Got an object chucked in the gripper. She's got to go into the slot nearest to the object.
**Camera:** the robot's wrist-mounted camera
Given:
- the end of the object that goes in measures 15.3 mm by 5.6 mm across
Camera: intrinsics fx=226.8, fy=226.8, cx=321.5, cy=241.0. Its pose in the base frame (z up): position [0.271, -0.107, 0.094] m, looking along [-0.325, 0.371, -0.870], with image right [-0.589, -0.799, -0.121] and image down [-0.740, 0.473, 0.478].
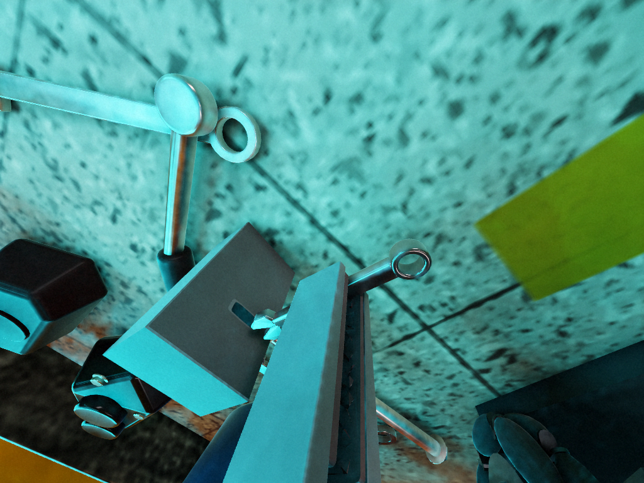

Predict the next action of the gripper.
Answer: Move the object 8.9 mm up in the image and 4.3 mm away from the camera. Then guide it straight in.
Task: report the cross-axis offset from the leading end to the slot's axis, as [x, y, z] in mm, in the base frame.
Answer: [5.4, 0.0, -8.3]
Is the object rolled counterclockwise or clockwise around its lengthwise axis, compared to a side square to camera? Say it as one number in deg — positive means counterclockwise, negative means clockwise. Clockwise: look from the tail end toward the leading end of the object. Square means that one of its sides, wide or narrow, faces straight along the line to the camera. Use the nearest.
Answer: 36
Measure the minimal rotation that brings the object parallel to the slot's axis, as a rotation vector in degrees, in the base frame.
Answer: [0, 0, 0]
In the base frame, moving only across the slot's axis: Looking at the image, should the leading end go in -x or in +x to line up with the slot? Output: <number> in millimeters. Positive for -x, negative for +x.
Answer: -5.4
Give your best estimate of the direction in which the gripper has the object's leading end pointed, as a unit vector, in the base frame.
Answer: [0.00, 1.00, 0.00]
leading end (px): (259, 329)
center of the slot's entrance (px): (245, 315)
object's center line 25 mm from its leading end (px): (300, 310)
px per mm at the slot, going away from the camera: 1.6
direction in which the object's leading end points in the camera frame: [-0.80, 0.47, 0.37]
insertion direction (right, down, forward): [-0.80, 0.47, 0.37]
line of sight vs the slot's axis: 44 degrees
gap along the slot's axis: 9.1 mm
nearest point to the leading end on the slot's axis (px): (257, 309)
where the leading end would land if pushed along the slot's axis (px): (245, 336)
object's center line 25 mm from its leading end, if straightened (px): (300, 310)
